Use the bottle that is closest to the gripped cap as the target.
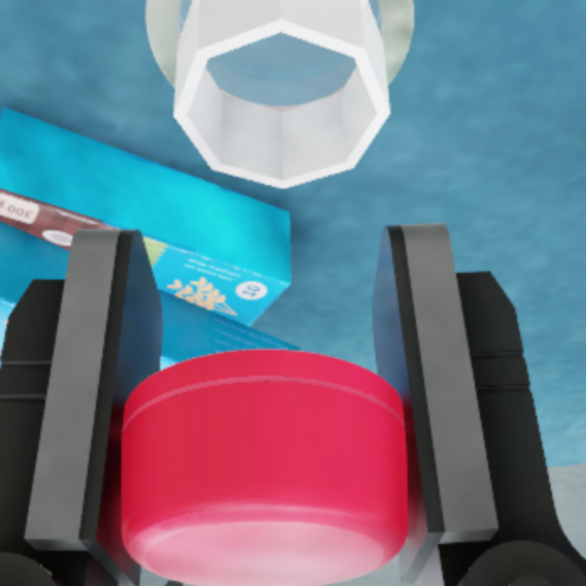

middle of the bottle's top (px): [282, 113]
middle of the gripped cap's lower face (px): [265, 418]
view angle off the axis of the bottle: 43.4°
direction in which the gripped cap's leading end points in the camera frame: [-0.03, -0.89, 0.45]
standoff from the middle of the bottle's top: 34.0 mm
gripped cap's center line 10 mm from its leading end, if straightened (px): [265, 504]
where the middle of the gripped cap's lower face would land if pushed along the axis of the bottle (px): [264, 183]
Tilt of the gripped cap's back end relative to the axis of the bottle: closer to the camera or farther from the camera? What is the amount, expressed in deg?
0.3° closer
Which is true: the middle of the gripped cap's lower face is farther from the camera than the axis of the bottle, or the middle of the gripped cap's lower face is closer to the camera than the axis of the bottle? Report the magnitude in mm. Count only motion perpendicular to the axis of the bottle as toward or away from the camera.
11.7 mm farther
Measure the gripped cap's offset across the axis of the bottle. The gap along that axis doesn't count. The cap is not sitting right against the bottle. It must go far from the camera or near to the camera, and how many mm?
Near to the camera, by 11.7 mm.
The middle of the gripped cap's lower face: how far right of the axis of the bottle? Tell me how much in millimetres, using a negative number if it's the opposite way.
-2.3
